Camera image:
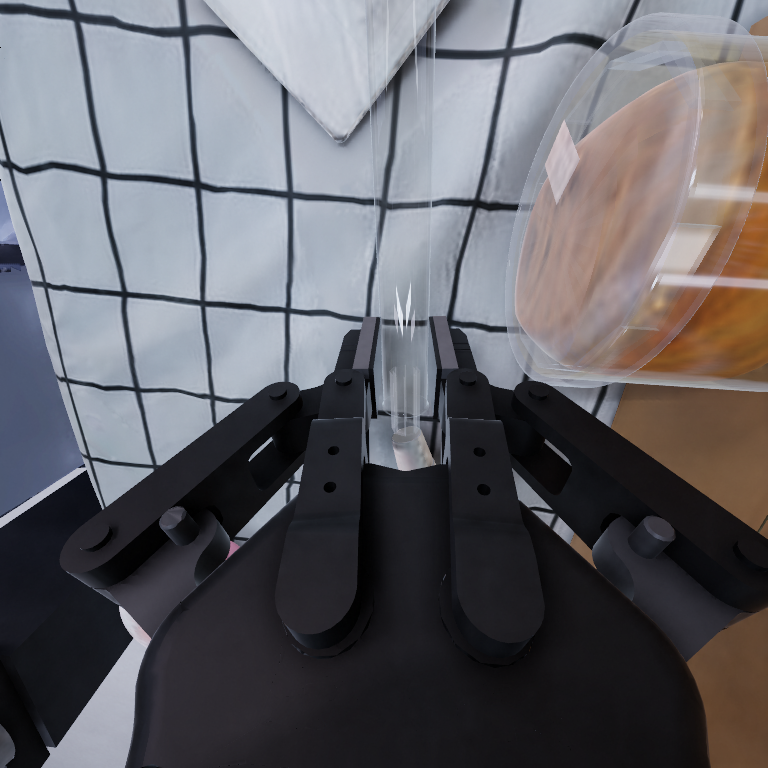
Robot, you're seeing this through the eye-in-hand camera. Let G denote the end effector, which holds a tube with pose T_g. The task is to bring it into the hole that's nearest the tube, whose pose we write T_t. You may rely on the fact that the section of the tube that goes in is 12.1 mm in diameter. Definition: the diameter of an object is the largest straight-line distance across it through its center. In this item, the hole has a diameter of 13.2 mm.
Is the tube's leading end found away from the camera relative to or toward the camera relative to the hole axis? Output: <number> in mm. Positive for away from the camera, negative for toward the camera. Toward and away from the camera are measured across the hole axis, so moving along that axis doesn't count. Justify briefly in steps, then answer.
Leading end at [405, 428], hole at [406, 434]
Gap along the axis ≈ 4.3 mm
Pushed straight in, it lands at [408, 435]
Its miss has a component of 2.0 px toward the camera
Scale that way ≈ 1.07 px/mm
Offset = 2.0 / 1.07 = 1.9 mm
Answer: -1.9
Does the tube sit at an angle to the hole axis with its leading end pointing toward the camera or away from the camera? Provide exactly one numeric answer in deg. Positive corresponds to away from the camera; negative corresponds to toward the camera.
8
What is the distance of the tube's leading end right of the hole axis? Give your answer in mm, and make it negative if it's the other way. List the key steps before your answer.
Leading end at [405, 428], hole at [406, 434]
Gap along the axis ≈ 4.3 mm
Pushed straight in, it lands at [408, 435]
Its miss has a component of 1.5 px right
Scale that way ≈ 2.13 px/mm
Offset = 1.5 / 2.13 = 0.7 mm
Answer: 0.7
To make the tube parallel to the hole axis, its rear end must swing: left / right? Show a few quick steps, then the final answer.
Leading end at [405, 428]
50 mm back along its center line: [404, 323]
If it were straight, that would be at [372, 325]
The difference has a component of 29.9 px right
At about 2.49 px/mm, that's 29.9 / 2.49 = 12.0 mm
Its rear end leans asin(12.0 / 50) = 14° that way, so its leading end points left
Answer: Left
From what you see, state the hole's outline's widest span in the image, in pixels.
28
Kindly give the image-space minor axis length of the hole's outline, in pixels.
14
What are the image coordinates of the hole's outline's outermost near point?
[408, 441]
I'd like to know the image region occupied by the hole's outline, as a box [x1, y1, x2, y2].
[392, 426, 419, 442]
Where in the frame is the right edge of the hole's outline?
[419, 430]
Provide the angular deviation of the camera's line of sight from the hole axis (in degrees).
60
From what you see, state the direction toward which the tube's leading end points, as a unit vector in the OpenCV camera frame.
[0.04, 0.88, 0.46]
